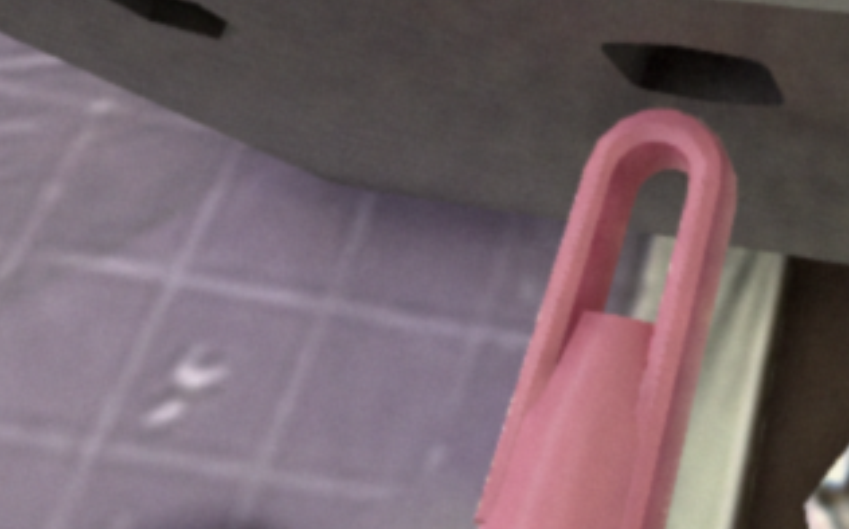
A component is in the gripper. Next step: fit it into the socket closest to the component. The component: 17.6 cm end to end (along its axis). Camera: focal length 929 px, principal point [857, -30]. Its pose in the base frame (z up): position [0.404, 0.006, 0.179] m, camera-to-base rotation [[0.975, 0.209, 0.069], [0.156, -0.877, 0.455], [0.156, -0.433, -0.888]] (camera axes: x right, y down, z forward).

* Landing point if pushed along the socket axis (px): [690, 85]
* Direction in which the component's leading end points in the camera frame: [0.17, -0.88, 0.45]
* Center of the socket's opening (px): [695, 75]
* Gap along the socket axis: 0.32 cm
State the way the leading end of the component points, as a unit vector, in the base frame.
[0.01, 1.00, 0.01]
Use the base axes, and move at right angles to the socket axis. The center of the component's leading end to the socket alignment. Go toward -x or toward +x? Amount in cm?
+x, 0.05 cm
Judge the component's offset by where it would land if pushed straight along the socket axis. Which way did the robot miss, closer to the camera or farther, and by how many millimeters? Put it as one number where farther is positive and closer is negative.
+2.8 mm
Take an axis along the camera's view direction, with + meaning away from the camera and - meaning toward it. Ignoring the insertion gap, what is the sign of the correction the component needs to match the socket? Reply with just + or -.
-
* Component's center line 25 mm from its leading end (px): [597, 431]
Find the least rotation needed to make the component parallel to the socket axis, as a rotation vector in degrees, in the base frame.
[0, 0, 0]
